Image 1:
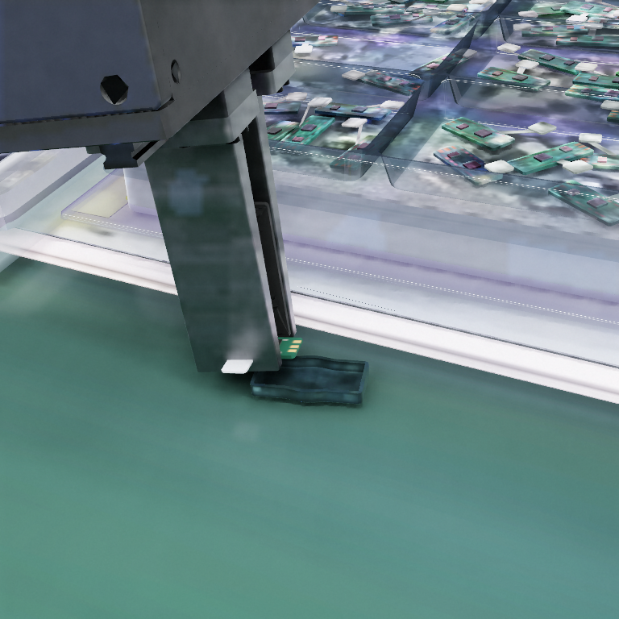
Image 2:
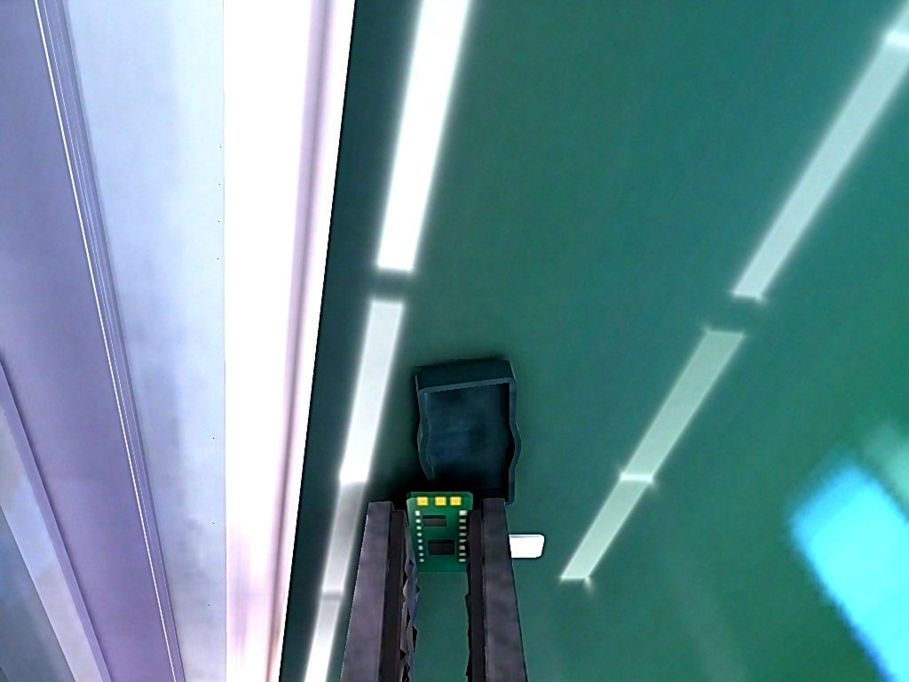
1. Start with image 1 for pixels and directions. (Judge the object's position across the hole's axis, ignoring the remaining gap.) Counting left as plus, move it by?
-15.9 mm
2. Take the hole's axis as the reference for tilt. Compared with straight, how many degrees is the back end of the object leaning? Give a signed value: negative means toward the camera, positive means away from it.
+9°
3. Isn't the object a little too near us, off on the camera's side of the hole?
No
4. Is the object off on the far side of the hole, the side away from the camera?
Yes
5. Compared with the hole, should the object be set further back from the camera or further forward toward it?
Further forward
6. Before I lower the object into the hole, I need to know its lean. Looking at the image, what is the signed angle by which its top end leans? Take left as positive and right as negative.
3°
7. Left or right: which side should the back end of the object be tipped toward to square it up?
Right
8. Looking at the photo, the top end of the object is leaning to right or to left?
left
